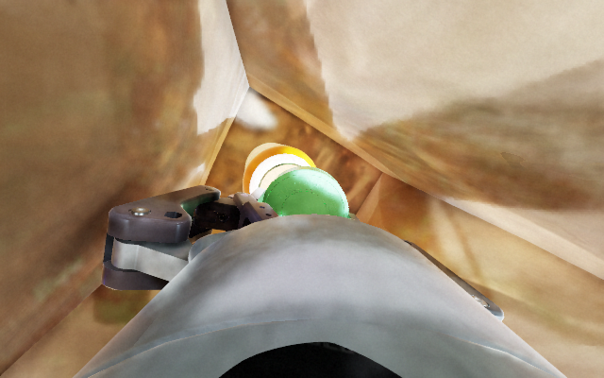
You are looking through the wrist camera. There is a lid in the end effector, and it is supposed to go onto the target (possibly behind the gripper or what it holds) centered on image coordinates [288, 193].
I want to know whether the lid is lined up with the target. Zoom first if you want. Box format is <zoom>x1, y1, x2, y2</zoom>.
<zoom>230, 120, 370, 260</zoom>
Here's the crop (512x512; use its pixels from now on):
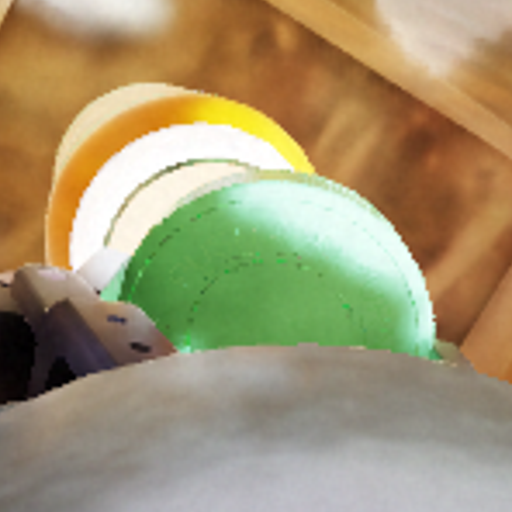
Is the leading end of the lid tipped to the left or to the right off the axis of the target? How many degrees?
14° right
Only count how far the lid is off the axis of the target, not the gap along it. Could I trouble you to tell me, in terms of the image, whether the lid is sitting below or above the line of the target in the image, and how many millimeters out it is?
Below, 4.2 mm
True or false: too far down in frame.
True
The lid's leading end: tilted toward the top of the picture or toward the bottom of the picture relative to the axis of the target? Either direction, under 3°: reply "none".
none
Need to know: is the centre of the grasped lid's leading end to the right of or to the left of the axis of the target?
Right
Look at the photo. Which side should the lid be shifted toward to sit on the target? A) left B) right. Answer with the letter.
A
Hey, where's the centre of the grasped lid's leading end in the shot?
(271, 316)
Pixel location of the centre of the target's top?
(212, 267)
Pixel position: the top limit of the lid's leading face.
(271, 168)
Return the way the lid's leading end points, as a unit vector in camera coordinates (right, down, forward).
[0.01, -0.24, 0.97]
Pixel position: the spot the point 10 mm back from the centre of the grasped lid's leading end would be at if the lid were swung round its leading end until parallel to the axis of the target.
(281, 329)
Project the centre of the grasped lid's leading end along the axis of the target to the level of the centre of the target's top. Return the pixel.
(243, 280)
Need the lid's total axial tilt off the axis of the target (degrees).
14
